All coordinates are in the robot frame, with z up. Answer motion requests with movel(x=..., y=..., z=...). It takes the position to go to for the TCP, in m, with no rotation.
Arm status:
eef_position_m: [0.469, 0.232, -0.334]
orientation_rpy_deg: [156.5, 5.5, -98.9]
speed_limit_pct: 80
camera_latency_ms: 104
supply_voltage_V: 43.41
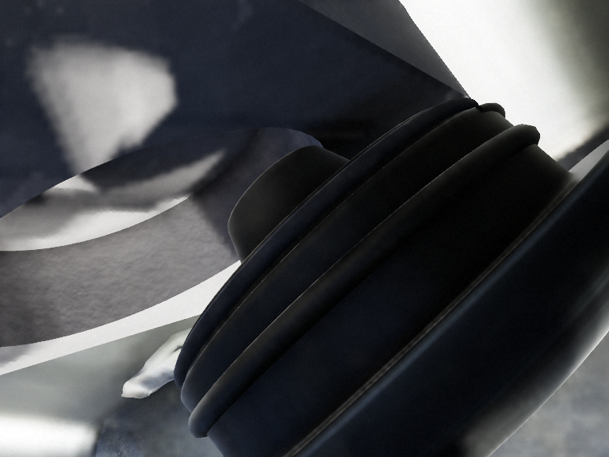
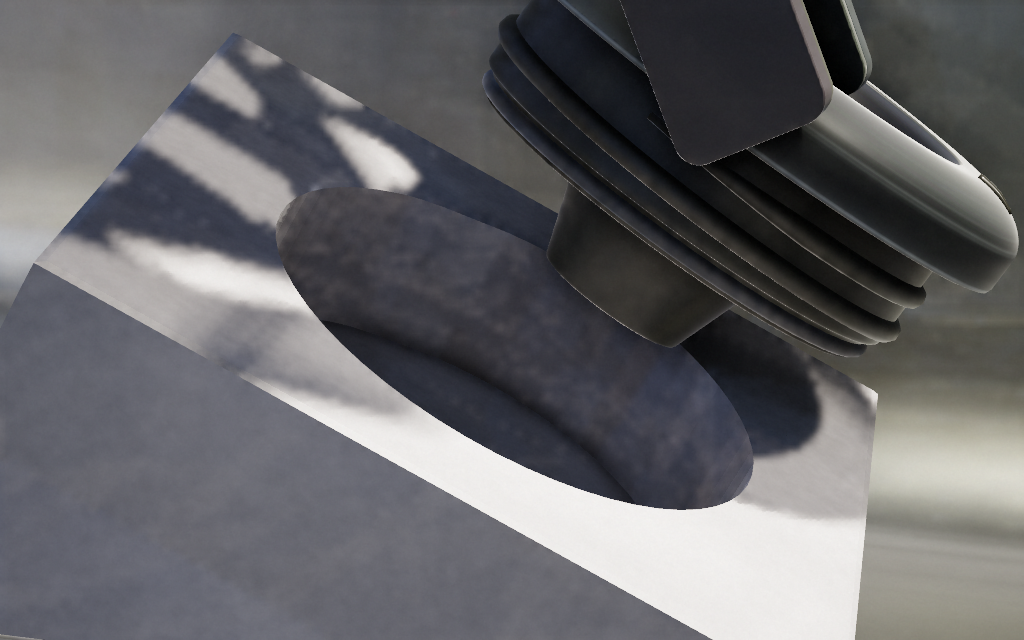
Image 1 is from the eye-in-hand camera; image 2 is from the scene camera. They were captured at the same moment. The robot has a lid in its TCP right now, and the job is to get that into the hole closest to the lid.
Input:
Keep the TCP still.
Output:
movel(x=0.469, y=0.232, z=-0.334)
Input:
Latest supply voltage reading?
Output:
43.41 V
